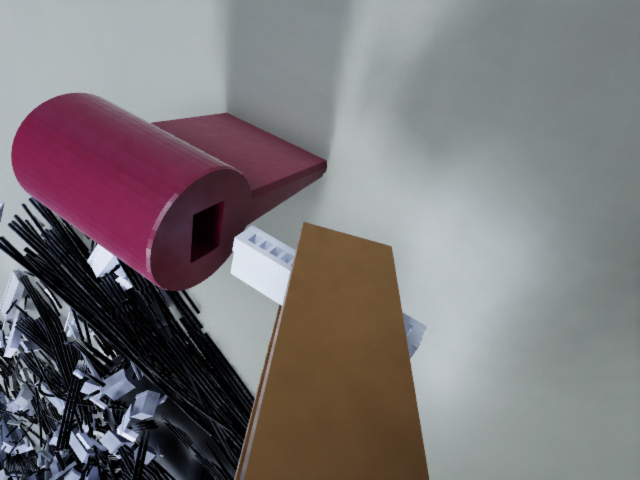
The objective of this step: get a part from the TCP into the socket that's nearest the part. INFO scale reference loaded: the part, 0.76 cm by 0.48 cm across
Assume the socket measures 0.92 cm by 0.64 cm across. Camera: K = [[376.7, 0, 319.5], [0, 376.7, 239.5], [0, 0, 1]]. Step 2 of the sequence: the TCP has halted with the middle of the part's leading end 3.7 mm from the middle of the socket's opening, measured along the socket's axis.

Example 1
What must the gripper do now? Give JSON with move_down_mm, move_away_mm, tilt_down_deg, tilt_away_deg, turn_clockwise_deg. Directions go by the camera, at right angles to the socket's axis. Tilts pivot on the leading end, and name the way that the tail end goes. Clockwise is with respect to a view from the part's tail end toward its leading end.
{"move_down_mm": 0.5, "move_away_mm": -4.8, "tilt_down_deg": 0, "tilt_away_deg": -3, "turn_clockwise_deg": 1}
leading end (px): (239, 248)
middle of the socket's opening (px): (207, 232)
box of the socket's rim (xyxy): [190, 200, 224, 263]
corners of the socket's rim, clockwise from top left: (193, 214), (224, 200), (219, 246), (190, 263)
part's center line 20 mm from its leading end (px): (345, 312)
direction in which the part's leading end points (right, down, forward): [-0.84, -0.47, 0.25]
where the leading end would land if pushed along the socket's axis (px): (222, 237)
